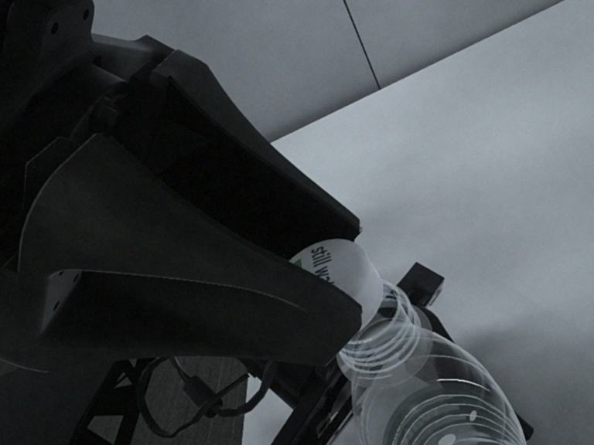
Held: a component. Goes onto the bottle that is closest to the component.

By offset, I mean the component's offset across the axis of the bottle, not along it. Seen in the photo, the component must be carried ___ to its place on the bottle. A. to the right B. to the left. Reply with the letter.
A
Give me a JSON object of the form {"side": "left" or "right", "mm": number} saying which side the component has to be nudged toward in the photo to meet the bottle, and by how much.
{"side": "right", "mm": 5.8}
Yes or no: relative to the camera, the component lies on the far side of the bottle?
Yes
